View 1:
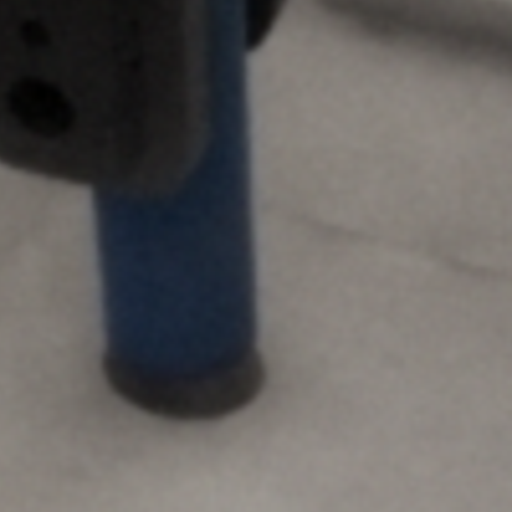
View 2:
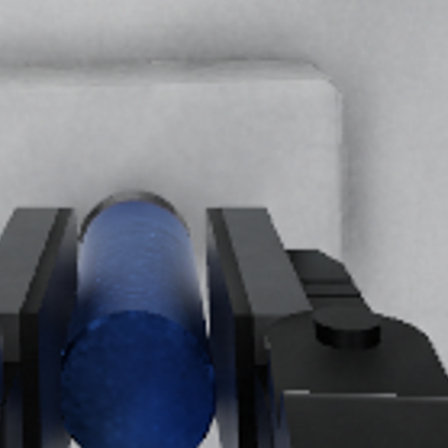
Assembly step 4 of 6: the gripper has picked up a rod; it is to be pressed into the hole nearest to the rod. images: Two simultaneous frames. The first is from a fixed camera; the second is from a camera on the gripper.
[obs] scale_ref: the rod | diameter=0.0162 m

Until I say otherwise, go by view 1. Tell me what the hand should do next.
Swing the rod's rear end 7° right and 6° away from the camera, pivoting on its leading end. Shift the rod 1 mm right. Then slide it straight in.
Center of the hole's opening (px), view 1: [184, 366]
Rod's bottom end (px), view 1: [181, 334]
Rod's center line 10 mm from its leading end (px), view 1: [176, 263]
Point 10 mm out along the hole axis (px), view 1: [192, 290]
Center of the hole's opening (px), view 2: [133, 249]
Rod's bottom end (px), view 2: [137, 253]
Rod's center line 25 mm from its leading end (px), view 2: [136, 309]
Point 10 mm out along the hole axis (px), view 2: [142, 274]
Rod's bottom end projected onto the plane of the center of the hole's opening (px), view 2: [134, 244]
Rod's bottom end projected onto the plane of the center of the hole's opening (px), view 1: [178, 363]
